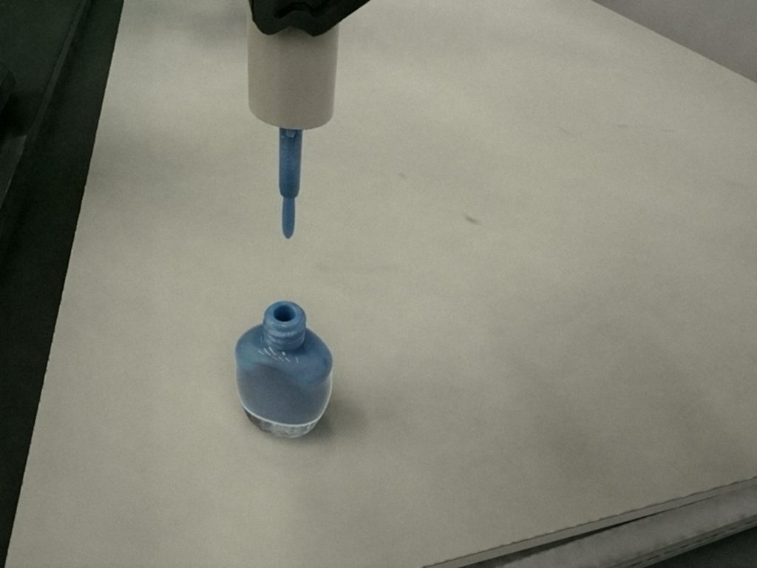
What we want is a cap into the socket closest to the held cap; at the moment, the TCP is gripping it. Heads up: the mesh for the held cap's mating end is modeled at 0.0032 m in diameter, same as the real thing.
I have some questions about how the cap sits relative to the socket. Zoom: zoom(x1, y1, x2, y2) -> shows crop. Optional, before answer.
zoom(110, 120, 420, 430)
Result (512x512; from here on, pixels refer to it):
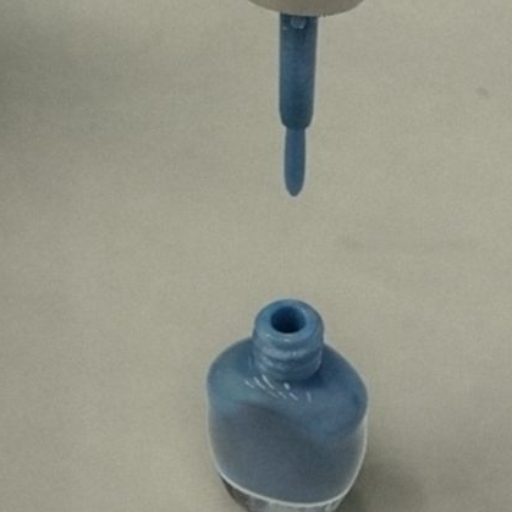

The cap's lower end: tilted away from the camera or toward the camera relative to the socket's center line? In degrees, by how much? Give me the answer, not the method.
away, 4°

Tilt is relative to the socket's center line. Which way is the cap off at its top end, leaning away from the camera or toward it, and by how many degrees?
Toward the camera, 4°

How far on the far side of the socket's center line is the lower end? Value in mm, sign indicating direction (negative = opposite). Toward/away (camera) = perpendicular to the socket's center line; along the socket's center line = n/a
-2

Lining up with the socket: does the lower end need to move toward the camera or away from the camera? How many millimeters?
away, 2 mm

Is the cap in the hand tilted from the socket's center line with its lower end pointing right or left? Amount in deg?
0°

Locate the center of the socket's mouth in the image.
(288, 319)

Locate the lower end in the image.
(294, 193)

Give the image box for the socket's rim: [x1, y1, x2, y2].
[270, 307, 306, 332]

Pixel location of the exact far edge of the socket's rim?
(288, 306)

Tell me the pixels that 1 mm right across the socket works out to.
5.7

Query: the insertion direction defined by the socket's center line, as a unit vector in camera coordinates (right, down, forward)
[-0.14, 0.72, 0.68]

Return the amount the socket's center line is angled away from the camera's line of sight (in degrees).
43°

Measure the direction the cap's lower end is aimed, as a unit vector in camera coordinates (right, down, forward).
[-0.15, 0.68, 0.72]

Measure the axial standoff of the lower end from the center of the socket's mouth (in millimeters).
30 mm

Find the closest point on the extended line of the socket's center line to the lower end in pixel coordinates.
(290, 186)

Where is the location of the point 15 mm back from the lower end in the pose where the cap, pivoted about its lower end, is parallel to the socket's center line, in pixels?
(295, 108)

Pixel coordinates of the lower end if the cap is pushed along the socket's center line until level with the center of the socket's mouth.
(291, 327)
